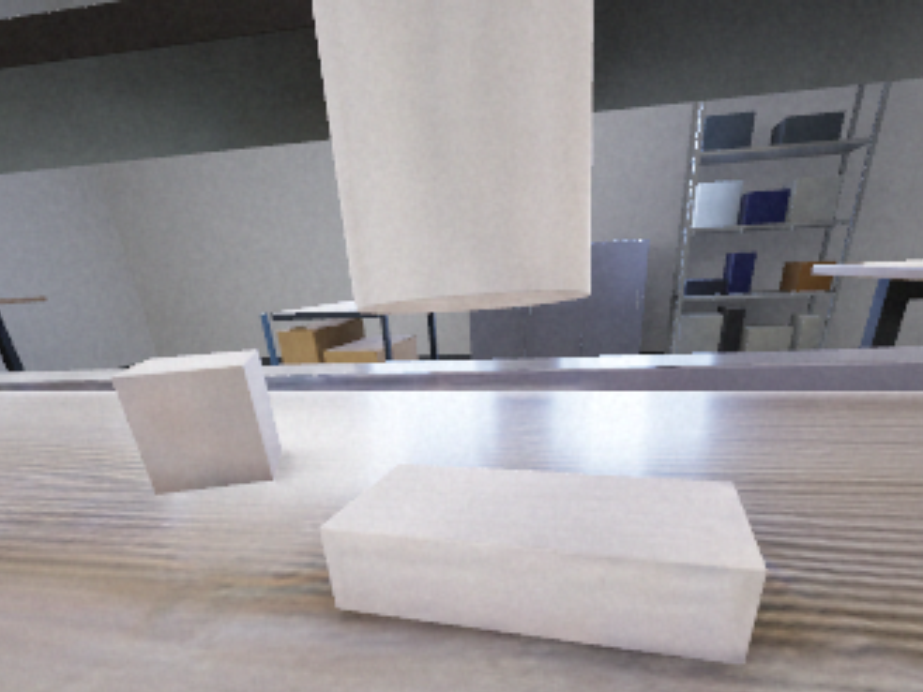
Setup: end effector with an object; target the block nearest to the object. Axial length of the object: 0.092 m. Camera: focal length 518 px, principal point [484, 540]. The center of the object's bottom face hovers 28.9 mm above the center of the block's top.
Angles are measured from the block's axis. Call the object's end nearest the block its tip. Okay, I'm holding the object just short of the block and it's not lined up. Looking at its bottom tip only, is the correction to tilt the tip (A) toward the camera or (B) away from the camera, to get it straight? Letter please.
B

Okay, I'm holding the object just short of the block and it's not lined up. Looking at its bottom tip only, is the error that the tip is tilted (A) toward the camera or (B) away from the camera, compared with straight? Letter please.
A

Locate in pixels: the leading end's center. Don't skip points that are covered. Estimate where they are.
[472, 304]

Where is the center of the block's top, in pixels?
[537, 502]

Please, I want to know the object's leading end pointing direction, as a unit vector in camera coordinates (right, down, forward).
[0.06, 0.93, 0.36]

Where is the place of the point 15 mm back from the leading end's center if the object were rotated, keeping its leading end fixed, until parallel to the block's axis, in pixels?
[466, 162]

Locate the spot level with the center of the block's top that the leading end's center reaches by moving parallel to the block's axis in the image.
[482, 508]
